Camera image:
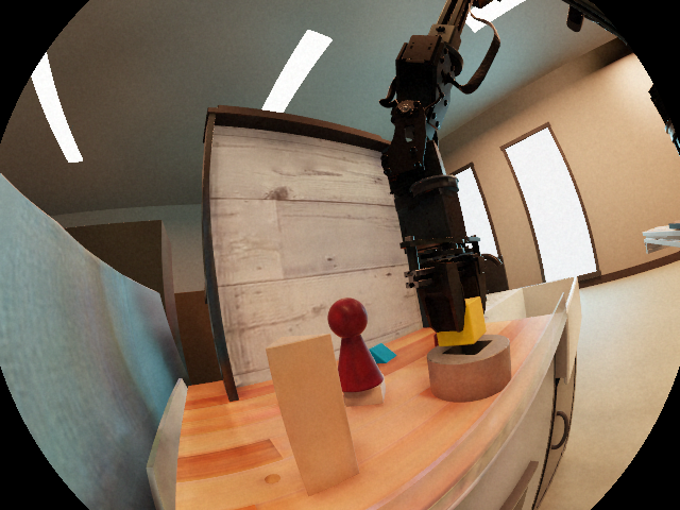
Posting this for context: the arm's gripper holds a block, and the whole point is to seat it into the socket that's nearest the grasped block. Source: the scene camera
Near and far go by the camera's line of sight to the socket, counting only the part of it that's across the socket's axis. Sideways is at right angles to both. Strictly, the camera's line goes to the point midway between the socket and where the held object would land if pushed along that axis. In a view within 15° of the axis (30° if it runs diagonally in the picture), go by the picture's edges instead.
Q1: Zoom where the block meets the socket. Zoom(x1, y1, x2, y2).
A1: zoom(390, 290, 510, 410)
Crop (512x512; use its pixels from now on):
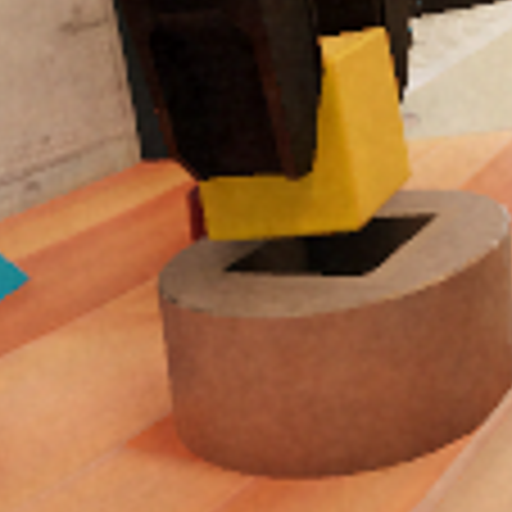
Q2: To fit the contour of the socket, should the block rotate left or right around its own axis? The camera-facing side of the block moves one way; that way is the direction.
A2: Left
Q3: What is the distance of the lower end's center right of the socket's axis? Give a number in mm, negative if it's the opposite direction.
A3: -2.5
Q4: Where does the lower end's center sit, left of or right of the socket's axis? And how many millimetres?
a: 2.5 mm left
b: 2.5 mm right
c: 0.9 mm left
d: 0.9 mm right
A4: a
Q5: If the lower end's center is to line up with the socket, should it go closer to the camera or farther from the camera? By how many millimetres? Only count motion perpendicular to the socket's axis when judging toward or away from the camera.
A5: Hard to tell from this view: probably between 3.0 mm closer and 9.0 mm farther. I'd look again from closer, or from another side.
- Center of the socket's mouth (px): (332, 244)
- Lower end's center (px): (314, 211)
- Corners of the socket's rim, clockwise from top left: (217, 272), (303, 218), (440, 213), (367, 276)
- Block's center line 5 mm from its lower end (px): (309, 184)
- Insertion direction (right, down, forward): [0.18, 0.97, -0.16]
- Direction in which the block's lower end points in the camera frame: [0.20, 0.96, -0.18]
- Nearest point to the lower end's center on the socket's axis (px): (328, 211)
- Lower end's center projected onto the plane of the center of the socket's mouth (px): (318, 244)
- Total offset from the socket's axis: 3.0 mm
